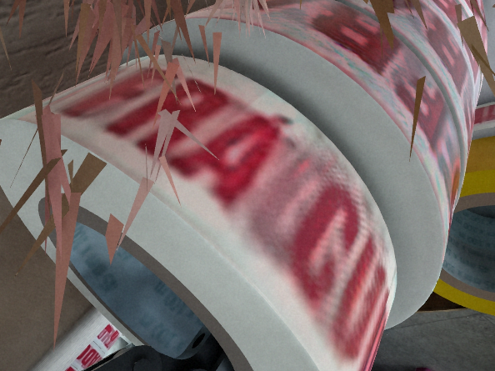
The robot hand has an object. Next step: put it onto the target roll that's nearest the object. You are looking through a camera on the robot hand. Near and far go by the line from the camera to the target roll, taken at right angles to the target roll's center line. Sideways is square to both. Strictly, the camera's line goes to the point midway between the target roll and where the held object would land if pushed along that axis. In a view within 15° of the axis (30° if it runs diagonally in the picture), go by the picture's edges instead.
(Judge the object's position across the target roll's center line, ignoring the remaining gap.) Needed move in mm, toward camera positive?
6.1 mm

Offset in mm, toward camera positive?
-6.1 mm

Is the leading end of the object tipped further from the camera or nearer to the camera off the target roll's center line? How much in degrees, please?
1 degree nearer

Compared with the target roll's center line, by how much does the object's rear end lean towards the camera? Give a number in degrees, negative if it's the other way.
-1

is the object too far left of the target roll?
yes

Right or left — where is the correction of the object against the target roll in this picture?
Right

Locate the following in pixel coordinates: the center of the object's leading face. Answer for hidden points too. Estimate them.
(214, 229)

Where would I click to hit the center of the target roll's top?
(232, 215)

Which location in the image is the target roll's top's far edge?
(185, 267)

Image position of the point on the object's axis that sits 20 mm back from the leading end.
(183, 262)

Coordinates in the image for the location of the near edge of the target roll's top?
(357, 79)

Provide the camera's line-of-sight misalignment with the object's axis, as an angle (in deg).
60

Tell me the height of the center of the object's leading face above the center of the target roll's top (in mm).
7.1

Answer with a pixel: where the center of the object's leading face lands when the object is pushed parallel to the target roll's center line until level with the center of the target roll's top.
(223, 218)
